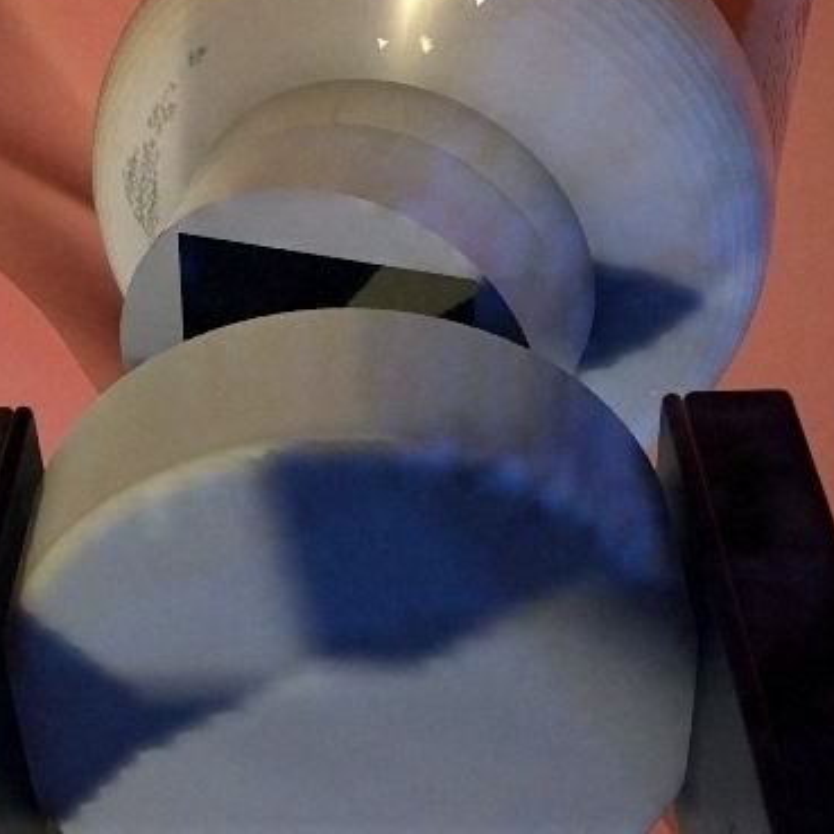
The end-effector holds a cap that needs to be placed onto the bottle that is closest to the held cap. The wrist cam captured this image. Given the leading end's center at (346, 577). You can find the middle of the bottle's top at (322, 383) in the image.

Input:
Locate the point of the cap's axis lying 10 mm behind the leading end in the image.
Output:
(346, 696)

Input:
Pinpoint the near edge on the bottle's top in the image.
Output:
(400, 212)

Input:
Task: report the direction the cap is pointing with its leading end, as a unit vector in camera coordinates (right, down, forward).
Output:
[0.06, -0.56, 0.82]

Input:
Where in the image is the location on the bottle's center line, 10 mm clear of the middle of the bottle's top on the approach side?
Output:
(278, 466)

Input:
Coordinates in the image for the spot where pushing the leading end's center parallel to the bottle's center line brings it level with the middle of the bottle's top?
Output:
(420, 408)

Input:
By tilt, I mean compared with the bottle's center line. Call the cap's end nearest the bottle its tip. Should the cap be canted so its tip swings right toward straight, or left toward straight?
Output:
Right

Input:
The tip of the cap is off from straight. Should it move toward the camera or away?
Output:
toward

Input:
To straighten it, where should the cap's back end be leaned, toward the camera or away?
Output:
It should be leaned away from the camera.
